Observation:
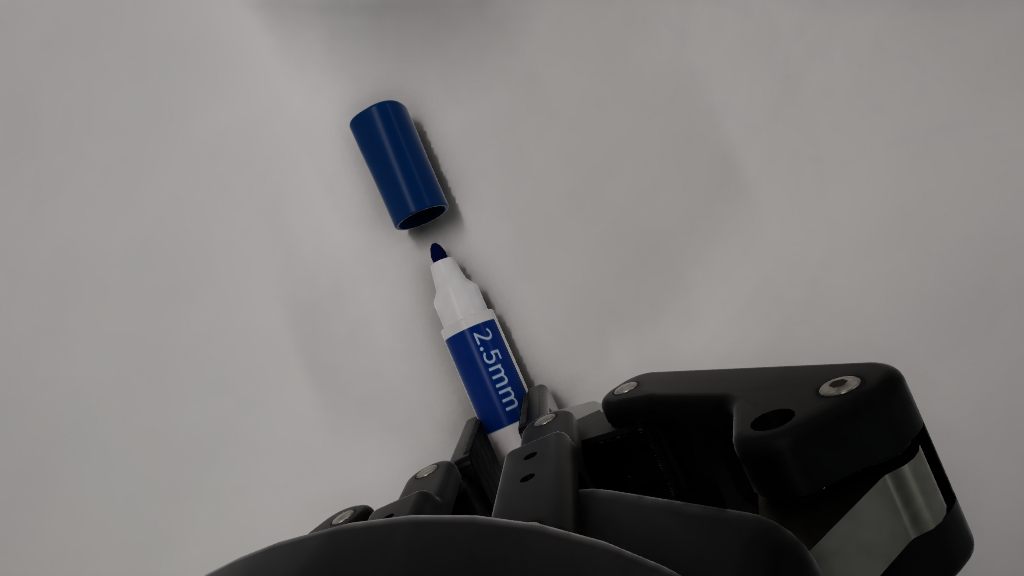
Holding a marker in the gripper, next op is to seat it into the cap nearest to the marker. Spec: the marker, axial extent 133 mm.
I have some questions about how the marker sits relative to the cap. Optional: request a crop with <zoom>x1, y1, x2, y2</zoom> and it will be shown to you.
<zoom>310, 180, 480, 350</zoom>
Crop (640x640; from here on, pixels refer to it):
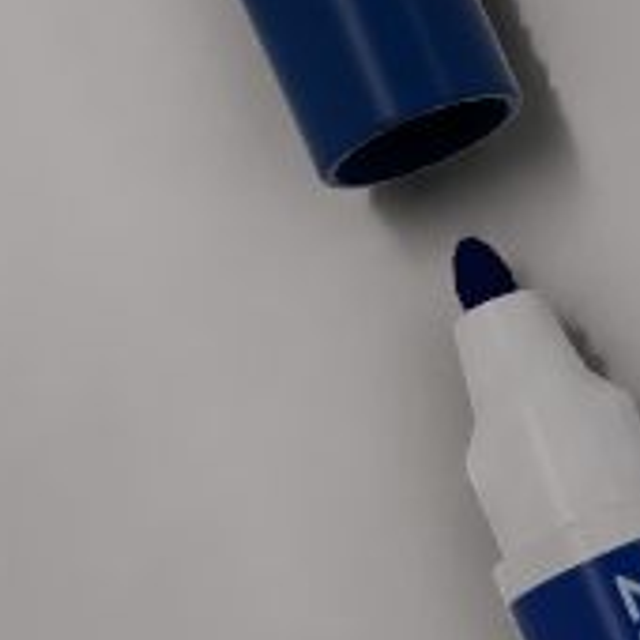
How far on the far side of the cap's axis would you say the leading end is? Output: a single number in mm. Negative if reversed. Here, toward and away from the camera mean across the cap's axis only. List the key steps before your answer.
Leading end at (464, 238), cap at (422, 142)
Gap along the axis ≈ 7.3 mm
Pushed straight in, it lands at (426, 151)
Its miss has a component of 9.8 px away from the camera
Scale that way ≈ 3.51 px/mm
Offset = 9.8 / 3.51 = 2.8 mm
So: 2.8
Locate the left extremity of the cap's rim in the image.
(336, 178)
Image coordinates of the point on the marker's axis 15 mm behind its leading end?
(542, 418)
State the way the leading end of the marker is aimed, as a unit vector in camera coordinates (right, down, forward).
[-0.40, -0.90, 0.15]
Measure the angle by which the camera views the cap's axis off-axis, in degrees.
75
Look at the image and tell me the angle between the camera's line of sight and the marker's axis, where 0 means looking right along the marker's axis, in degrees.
75
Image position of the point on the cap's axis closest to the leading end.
(461, 230)
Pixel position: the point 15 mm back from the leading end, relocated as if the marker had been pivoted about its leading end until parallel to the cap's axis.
(544, 419)
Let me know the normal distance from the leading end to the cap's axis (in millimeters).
2.8
